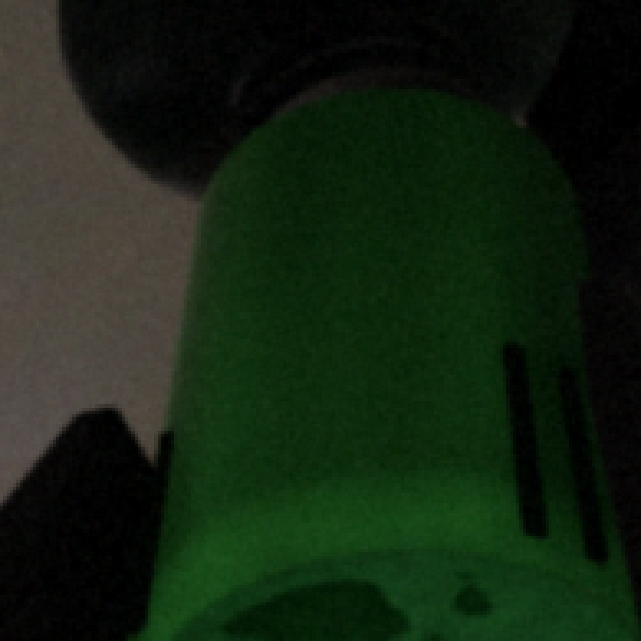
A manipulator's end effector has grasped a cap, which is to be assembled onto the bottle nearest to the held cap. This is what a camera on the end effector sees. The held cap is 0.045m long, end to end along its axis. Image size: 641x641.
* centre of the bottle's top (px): (373, 172)
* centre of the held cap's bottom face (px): (389, 240)
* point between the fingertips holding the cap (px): (368, 395)
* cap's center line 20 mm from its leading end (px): (392, 408)
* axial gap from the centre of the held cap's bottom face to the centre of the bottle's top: 8 mm
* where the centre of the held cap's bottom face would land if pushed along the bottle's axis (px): (373, 183)
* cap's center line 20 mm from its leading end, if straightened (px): (437, 413)

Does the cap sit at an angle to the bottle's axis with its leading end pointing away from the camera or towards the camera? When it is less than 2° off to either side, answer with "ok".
away

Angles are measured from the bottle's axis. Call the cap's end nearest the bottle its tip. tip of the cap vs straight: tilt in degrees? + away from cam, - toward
+6°

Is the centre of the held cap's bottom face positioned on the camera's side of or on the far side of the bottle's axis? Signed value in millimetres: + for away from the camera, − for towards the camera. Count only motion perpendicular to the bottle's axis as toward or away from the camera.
1

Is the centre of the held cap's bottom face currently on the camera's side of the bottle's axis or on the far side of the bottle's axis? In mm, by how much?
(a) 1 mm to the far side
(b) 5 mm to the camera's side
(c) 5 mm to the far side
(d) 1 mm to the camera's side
a

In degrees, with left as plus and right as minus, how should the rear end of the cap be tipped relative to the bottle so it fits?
-10°

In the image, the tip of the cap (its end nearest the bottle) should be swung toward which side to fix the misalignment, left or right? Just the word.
left
